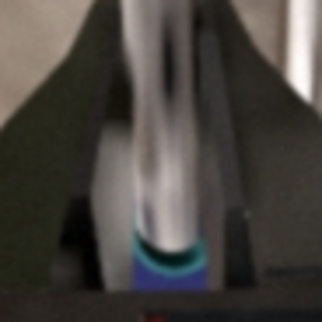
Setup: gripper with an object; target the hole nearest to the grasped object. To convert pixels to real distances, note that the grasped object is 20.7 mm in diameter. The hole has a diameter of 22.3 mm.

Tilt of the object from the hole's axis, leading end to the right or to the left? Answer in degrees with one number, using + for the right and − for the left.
-6

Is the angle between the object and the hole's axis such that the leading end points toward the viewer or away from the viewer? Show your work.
If it were straight, the object would be seen about 17° from end-on
It's seen about 23° from end-on
Its tail end leans 23 - 17 = 6° away from the viewer, so its leading end points toward the viewer
=> toward

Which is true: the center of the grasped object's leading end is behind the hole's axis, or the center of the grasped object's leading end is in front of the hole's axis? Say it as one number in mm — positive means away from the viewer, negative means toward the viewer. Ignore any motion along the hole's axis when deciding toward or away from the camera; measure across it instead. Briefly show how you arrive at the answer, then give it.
Leading end at (172, 217), hole at (174, 229)
Gap along the axis ≈ 4.0 mm
Pushed straight in, it lands at (173, 221)
Its miss has a component of 8.4 px away from the viewer
Scale that way ≈ 3.33 px/mm
Offset = 8.4 / 3.33 = 2.5 mm
=> +2.5
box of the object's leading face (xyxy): [136, 185, 208, 251]
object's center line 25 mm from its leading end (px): (170, 178)
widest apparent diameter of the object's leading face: 73 px
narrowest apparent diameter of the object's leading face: 66 px
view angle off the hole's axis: 16°
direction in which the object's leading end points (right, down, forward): [0.04, 0.49, 0.87]
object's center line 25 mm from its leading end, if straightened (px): (163, 189)
